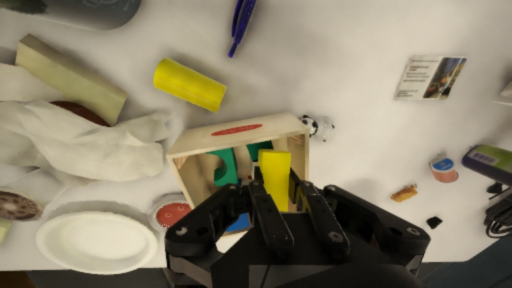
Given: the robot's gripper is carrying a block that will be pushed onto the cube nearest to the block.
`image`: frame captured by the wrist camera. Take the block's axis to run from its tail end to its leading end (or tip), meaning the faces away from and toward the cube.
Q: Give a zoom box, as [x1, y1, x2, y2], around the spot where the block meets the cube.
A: [220, 120, 320, 220]
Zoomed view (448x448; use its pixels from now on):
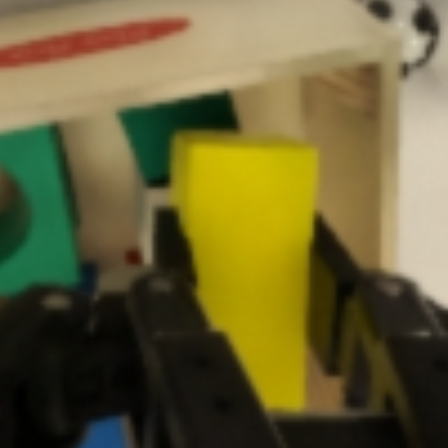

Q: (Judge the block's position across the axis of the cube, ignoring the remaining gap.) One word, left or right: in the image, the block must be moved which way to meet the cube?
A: left

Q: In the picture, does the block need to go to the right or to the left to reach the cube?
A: It needs to go to the left.

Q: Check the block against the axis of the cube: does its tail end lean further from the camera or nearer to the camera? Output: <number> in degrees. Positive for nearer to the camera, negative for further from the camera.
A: 24.1

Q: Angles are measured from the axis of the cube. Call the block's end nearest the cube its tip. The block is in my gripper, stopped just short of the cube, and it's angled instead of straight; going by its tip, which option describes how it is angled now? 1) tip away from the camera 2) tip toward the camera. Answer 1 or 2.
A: 1

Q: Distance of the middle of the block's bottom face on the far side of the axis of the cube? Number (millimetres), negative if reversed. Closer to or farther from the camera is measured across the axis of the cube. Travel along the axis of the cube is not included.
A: -4

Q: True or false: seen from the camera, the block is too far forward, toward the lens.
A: True

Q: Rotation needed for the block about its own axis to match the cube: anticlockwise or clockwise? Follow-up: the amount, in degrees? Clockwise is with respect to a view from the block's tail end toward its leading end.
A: anticlockwise, 3.3°

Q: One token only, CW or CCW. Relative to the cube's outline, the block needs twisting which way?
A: CCW
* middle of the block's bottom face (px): x=224, y=245
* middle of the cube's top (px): x=199, y=229
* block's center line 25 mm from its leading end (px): x=240, y=274
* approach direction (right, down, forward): [-0.15, -0.45, 0.88]
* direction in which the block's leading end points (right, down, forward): [-0.06, -0.06, 1.00]
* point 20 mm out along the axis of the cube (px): x=214, y=276
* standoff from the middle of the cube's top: 14 mm
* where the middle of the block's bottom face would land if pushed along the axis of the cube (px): x=212, y=213
